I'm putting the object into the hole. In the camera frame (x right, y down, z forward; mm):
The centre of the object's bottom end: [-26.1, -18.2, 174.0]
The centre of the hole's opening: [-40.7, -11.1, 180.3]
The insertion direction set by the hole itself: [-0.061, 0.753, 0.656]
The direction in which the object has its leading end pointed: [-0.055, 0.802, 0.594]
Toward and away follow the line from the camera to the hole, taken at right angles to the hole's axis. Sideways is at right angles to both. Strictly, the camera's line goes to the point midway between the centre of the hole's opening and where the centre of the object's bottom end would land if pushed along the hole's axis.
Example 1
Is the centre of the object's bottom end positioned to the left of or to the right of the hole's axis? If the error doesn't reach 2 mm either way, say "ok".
right

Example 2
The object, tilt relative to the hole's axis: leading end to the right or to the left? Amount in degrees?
left, 1°

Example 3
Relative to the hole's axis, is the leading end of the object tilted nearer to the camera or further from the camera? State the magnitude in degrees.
nearer, 5°

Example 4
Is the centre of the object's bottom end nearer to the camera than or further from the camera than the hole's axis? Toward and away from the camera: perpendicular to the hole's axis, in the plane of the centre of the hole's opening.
nearer
